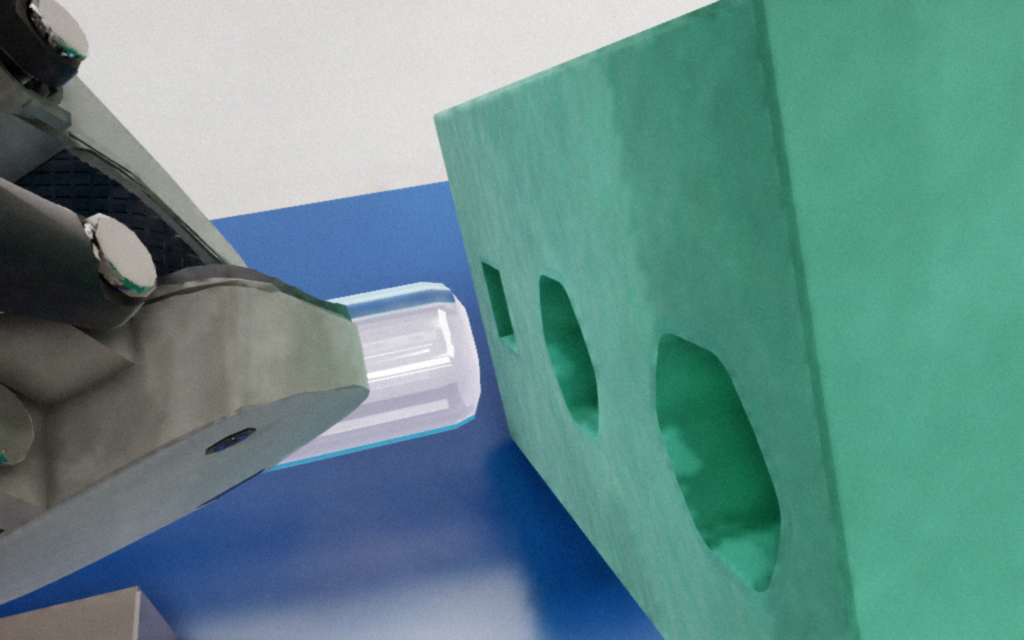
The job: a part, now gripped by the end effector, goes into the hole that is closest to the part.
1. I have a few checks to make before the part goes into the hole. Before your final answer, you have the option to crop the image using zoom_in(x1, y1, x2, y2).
zoom_in(250, 80, 740, 570)
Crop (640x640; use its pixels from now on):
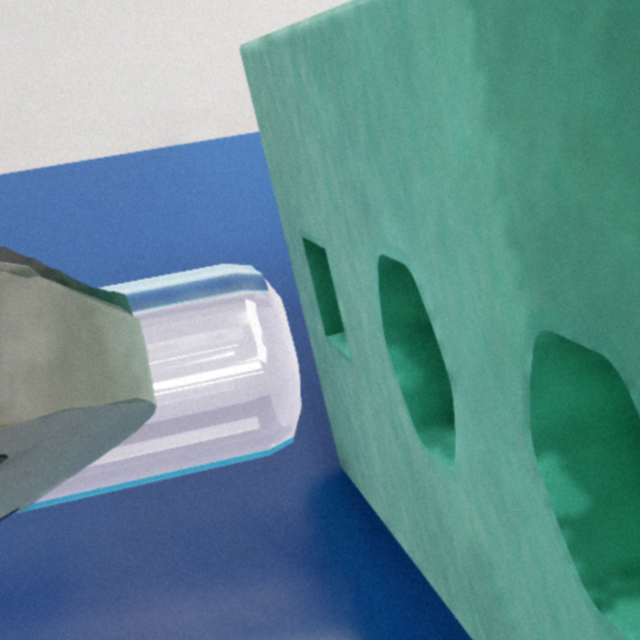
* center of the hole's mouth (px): (414, 359)
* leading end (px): (287, 349)
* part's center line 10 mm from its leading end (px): (203, 367)
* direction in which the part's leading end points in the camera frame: [0.96, -0.20, 0.21]
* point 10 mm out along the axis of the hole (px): (341, 381)
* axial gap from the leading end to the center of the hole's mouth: 16.9 mm
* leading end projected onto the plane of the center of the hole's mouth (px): (422, 311)
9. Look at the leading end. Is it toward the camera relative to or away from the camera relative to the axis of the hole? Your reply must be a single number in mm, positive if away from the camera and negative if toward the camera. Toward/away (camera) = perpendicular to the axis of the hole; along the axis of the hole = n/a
-10.7
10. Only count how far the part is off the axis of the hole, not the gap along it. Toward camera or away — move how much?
10.7 mm away from the camera.
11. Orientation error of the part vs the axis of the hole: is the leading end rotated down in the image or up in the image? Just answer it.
down
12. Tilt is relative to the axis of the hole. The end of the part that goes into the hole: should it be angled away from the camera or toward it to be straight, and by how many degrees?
Toward the camera, 2°
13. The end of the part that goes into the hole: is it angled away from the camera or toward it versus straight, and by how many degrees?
Away from the camera, 2°
